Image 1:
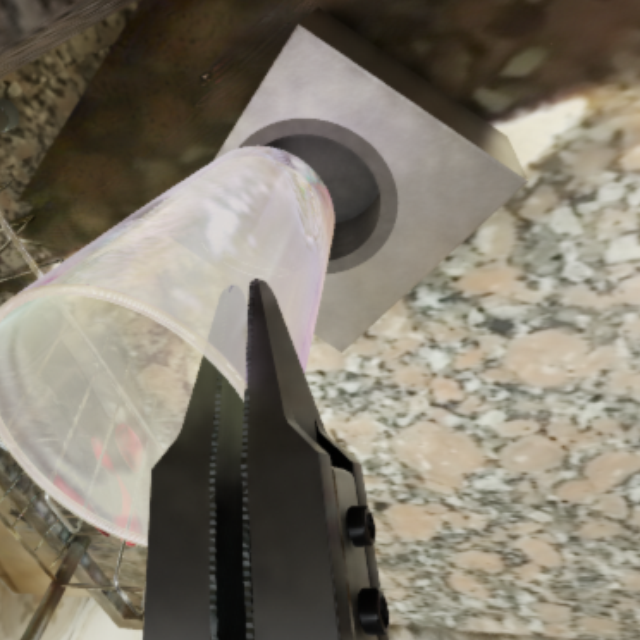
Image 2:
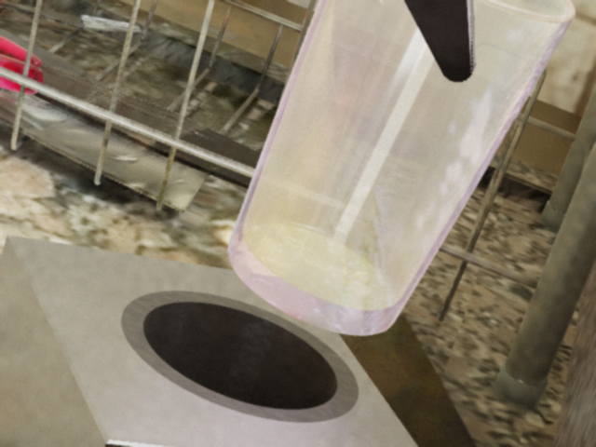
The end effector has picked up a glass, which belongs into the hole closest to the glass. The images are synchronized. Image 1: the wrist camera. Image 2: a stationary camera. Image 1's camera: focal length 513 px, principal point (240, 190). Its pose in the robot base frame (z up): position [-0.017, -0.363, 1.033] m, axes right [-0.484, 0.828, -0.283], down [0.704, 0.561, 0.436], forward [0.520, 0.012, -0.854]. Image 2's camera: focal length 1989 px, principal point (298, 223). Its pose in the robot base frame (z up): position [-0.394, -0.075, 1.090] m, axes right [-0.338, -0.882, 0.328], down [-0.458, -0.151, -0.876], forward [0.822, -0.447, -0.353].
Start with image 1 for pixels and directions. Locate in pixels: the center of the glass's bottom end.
(264, 211)

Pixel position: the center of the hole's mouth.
(306, 201)

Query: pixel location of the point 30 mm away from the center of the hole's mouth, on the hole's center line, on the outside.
(293, 237)

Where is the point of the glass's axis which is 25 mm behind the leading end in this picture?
(244, 240)

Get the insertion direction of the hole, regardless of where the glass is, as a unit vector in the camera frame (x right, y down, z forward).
[0.28, -0.44, 0.85]

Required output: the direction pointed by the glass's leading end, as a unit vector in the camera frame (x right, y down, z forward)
[0.32, -0.37, 0.87]

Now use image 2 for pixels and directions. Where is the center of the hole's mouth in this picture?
(241, 353)

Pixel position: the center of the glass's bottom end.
(309, 287)

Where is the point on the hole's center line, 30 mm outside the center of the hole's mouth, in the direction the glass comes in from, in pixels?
(273, 267)

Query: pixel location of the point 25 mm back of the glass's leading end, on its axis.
(342, 217)

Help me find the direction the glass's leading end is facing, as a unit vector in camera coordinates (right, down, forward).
[-0.40, 0.85, 0.36]

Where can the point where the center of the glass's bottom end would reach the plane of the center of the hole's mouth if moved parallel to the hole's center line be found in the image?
(282, 358)

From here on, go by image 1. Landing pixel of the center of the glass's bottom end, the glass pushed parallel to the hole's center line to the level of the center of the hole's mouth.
(278, 184)

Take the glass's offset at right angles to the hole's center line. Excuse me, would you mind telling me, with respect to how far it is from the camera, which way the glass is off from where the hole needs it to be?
Too near the camera

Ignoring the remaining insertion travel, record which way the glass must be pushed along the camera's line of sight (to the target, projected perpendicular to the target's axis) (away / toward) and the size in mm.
Away, 2 mm

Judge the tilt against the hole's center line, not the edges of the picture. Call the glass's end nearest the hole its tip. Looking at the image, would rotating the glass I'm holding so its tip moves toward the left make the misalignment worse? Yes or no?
No

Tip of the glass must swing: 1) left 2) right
1

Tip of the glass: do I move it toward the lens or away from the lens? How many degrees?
Toward the lens, 3.0°
